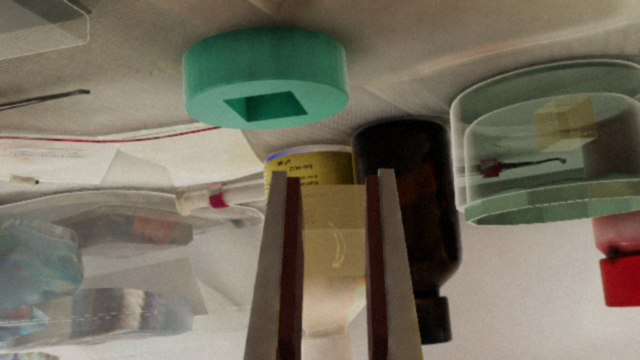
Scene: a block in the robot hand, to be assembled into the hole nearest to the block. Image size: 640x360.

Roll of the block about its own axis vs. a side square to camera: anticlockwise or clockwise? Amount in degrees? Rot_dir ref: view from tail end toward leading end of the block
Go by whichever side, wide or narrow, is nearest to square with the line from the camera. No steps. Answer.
0°
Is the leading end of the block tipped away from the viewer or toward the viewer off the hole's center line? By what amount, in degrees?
29° away
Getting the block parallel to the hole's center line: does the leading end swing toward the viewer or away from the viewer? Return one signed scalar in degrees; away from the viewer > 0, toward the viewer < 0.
-29
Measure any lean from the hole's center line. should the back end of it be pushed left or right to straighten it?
right
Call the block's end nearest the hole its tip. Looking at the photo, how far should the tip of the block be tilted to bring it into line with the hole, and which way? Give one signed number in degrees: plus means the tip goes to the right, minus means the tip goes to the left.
-5°
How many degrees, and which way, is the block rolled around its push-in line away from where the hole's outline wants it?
11° clockwise.
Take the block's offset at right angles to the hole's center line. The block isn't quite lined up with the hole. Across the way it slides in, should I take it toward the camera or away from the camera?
away
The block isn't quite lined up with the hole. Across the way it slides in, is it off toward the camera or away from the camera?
toward
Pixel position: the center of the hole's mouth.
[267, 107]
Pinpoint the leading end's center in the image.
[333, 209]
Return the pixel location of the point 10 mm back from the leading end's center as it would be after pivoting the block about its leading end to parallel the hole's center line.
[336, 247]
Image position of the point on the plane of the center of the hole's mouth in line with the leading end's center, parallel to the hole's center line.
[324, 97]
